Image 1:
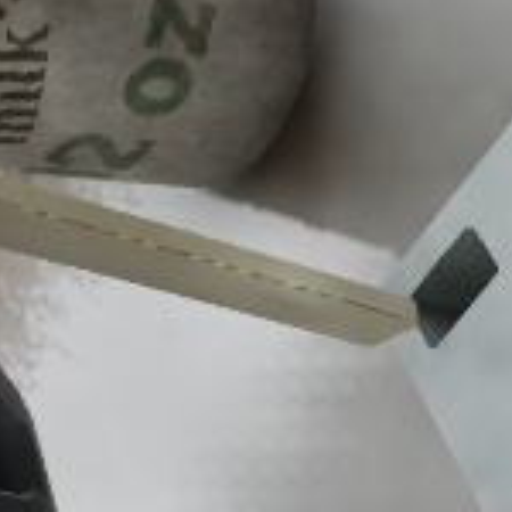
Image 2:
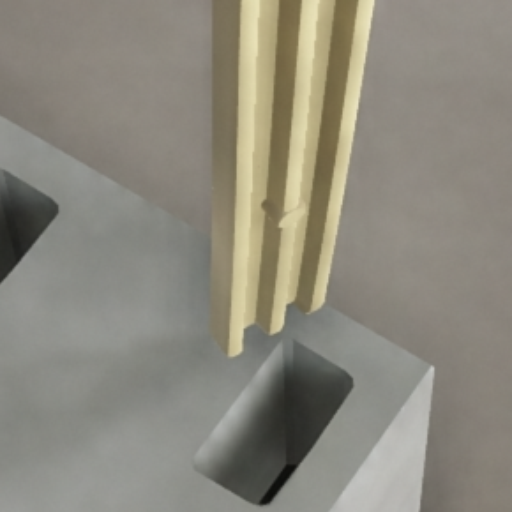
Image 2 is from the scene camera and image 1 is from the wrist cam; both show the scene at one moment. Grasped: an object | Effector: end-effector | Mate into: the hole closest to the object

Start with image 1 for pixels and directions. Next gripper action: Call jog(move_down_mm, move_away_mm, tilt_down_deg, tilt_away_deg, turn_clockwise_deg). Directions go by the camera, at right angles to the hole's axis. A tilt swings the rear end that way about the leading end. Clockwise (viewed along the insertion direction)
jog(-5.4, -0.2, 5, -3, -24)

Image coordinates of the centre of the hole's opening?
(450, 286)

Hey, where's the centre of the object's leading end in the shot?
(393, 323)

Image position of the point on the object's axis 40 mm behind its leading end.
(104, 239)

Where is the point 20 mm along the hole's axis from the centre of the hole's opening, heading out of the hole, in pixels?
(319, 262)

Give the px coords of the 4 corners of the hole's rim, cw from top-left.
(470, 220), (500, 270), (431, 352), (404, 302)

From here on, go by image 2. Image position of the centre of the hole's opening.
(275, 421)

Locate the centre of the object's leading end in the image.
(267, 321)

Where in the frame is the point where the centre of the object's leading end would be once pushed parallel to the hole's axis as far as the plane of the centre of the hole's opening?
(268, 364)

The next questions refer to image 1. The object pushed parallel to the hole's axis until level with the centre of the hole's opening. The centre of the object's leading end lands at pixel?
(444, 332)

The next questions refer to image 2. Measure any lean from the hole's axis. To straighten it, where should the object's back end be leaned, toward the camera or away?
It should be leaned away from the camera.

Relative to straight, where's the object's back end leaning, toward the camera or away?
It's leaning toward the camera.
